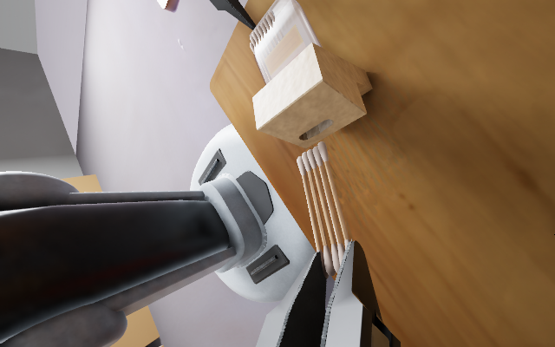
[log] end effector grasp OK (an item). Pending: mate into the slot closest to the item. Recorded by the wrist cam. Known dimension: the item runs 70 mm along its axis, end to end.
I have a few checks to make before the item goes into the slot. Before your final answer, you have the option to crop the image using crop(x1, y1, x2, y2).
crop(240, 90, 440, 290)
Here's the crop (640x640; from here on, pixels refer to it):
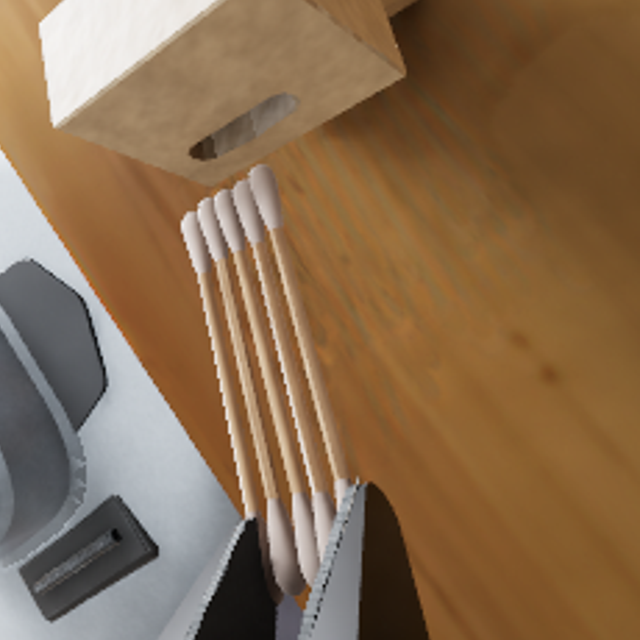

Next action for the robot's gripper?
Tilt the item's rear end 7° away from the camera, pivoting on its leading end. Move the item 5.8 mm right and 2.8 mm away from the camera. Then guide it straight in.
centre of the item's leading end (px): (225, 188)
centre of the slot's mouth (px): (243, 129)
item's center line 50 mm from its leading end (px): (289, 456)
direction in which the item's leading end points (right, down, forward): [-0.12, -0.87, 0.48]
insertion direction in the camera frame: [-0.15, -0.91, 0.38]

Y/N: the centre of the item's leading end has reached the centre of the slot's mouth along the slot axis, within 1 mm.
no
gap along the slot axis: 12.6 mm
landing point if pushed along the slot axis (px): (212, 130)
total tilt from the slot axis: 7°
